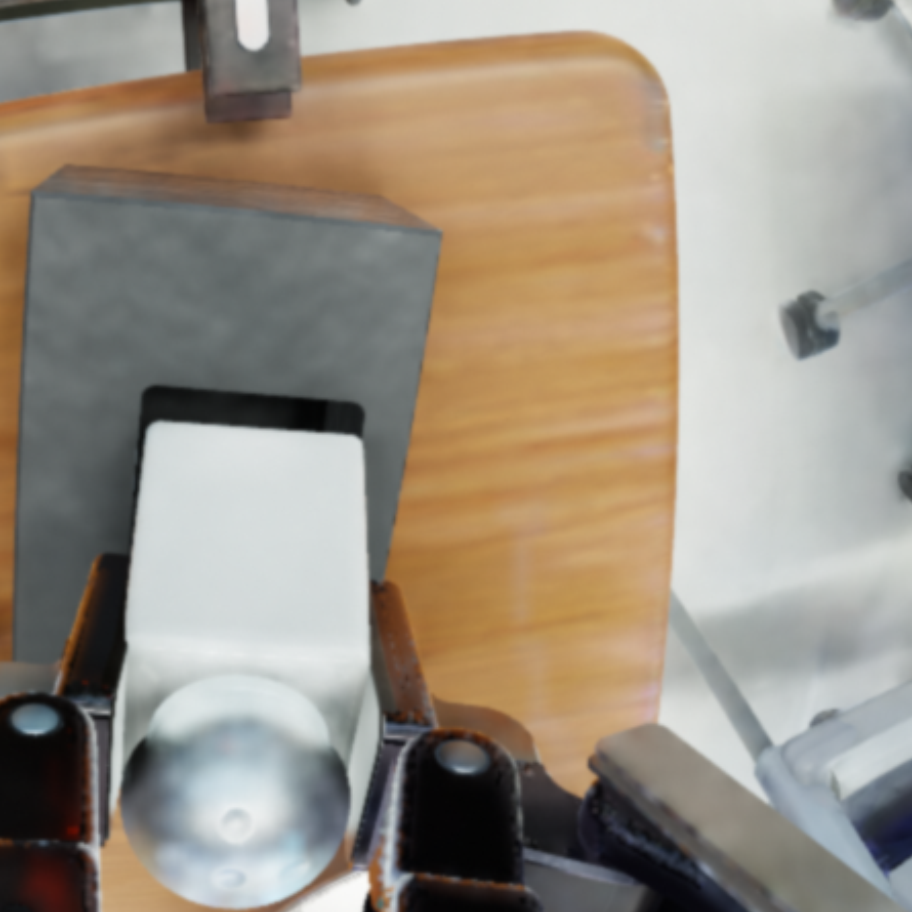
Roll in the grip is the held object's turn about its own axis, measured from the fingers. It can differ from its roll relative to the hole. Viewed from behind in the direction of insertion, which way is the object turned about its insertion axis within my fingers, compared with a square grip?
Anticlockwise
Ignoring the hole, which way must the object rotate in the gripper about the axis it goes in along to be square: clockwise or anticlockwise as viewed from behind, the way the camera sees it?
clockwise
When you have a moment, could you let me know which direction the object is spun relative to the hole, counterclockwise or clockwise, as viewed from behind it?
Counterclockwise
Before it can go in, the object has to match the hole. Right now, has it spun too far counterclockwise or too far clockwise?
counterclockwise
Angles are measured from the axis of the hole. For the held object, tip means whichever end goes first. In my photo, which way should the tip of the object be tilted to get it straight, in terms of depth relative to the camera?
Away from the camera
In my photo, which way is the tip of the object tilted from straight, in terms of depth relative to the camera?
Toward the camera
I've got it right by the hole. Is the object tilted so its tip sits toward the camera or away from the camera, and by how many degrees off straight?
Tip toward the camera, 2.8°
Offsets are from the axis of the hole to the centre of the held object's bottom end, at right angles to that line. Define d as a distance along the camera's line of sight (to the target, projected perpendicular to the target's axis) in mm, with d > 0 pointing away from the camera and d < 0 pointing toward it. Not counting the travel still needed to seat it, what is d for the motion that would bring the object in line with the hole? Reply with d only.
-2.6
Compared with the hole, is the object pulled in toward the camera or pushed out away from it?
Pushed out
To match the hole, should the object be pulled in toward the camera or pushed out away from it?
Pulled in
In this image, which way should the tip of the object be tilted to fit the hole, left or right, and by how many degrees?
Left, 5.5 degrees
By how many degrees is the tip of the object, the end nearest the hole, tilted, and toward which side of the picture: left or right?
5.5° to the right
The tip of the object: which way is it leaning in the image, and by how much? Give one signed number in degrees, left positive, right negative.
-5.5°
